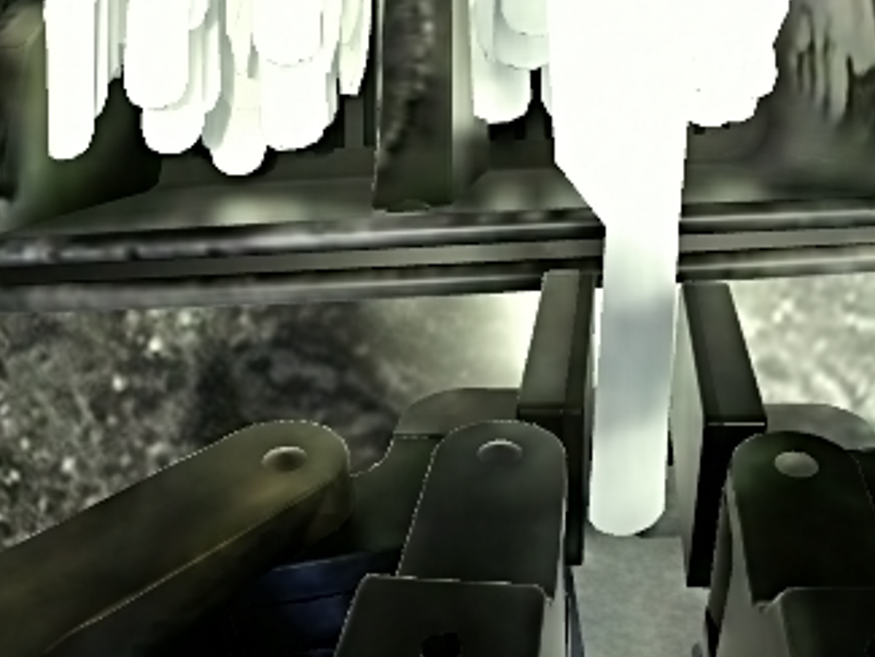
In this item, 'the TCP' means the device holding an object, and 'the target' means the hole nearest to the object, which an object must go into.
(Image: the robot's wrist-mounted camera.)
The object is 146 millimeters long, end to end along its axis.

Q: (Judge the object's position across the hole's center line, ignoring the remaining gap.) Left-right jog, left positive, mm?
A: -9 mm

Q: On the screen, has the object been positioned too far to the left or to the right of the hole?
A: It has been positioned too far to the left.

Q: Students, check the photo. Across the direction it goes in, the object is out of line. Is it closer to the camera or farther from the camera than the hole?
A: Closer

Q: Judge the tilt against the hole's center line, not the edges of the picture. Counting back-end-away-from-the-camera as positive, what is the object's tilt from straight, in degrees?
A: -5.0 degrees

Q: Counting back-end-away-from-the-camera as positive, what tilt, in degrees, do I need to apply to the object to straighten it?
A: 5.0 degrees
